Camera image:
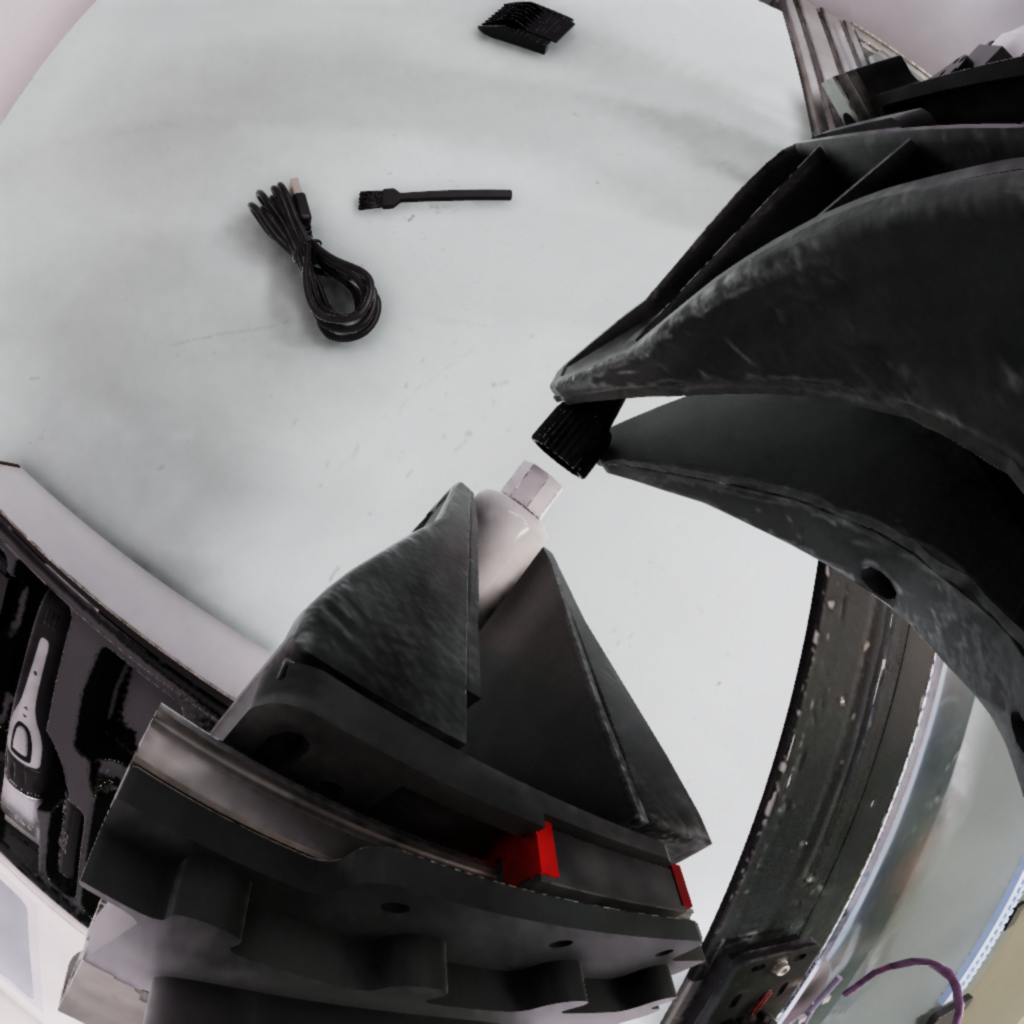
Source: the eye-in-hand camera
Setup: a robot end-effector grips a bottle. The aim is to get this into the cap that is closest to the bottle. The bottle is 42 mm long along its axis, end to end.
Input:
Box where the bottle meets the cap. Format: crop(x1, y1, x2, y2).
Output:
crop(420, 370, 630, 580)
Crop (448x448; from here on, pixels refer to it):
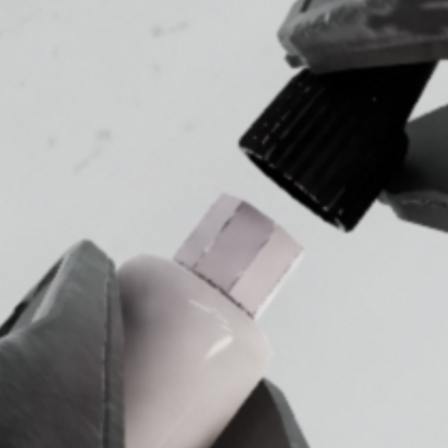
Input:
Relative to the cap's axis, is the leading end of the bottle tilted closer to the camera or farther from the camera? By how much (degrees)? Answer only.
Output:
Farther, 7°
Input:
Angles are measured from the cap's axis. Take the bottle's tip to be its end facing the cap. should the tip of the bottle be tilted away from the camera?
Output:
no
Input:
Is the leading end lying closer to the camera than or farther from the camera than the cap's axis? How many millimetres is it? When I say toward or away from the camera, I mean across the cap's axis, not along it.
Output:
Unclear from this view: somewhere between 5.0 mm closer and 6.0 mm farther. A closer look or another angle would help.
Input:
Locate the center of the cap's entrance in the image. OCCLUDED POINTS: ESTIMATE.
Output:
(292, 189)
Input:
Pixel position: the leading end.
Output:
(263, 225)
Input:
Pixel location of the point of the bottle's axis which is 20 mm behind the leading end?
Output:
(156, 367)
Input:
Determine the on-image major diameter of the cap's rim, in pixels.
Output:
121 px
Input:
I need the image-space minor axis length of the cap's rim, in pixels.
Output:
12 px
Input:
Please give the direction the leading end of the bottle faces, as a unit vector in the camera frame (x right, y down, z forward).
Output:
[0.60, -0.80, 0.09]
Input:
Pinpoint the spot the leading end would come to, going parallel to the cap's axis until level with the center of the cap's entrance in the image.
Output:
(290, 191)
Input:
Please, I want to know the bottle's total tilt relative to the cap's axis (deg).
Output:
7°
